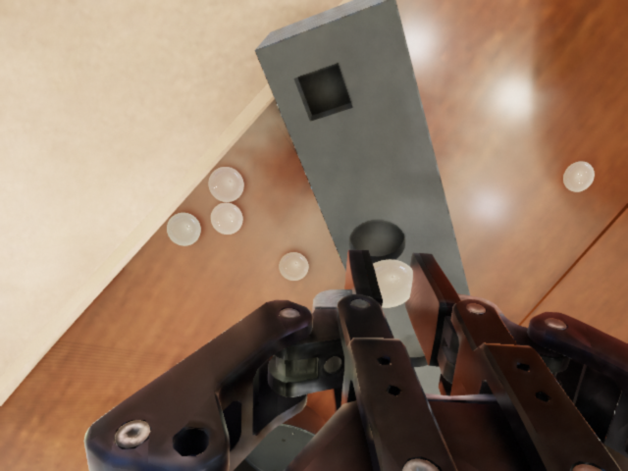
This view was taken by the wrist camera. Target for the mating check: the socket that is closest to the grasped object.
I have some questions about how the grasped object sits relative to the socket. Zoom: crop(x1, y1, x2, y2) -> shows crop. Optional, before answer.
crop(320, 180, 470, 330)
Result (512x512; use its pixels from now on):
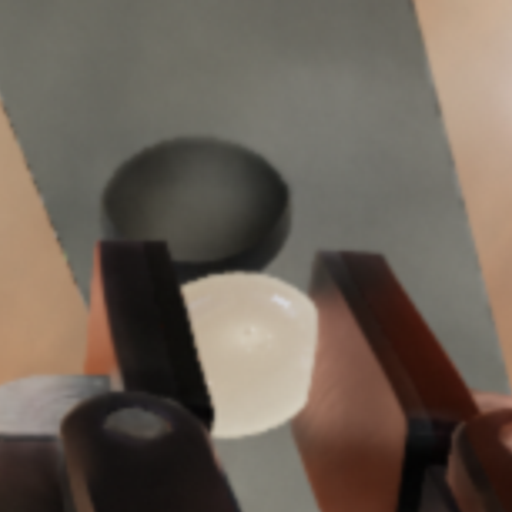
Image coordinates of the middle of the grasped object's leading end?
(226, 327)
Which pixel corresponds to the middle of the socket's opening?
(194, 217)
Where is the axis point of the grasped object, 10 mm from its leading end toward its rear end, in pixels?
(239, 396)
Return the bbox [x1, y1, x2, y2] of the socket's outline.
[99, 137, 292, 291]
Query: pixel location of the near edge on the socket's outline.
(192, 135)
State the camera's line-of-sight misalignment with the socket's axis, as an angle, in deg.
35°
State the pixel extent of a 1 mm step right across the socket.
8.6
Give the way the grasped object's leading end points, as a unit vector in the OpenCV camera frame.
[-0.01, -0.62, 0.79]
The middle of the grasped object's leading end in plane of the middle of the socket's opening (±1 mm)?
no
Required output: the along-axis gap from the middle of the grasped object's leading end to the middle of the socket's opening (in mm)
23.7 mm
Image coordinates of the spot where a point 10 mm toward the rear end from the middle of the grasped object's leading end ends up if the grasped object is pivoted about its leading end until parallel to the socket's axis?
(228, 390)
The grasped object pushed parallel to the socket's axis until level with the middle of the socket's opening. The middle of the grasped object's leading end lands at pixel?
(222, 200)
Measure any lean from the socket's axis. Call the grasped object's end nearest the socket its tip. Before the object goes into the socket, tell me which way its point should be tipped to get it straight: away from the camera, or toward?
Away
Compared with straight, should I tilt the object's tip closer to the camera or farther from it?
Farther from the camera.
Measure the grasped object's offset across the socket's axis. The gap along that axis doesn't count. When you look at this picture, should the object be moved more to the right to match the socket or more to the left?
left
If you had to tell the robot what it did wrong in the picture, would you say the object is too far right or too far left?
I'd say it's too far right.
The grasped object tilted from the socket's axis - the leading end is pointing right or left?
left
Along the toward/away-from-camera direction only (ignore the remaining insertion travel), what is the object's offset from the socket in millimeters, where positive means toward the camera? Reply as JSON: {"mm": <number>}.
{"mm": 2.3}
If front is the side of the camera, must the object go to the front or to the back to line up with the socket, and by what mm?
To the back, 2.3 mm.
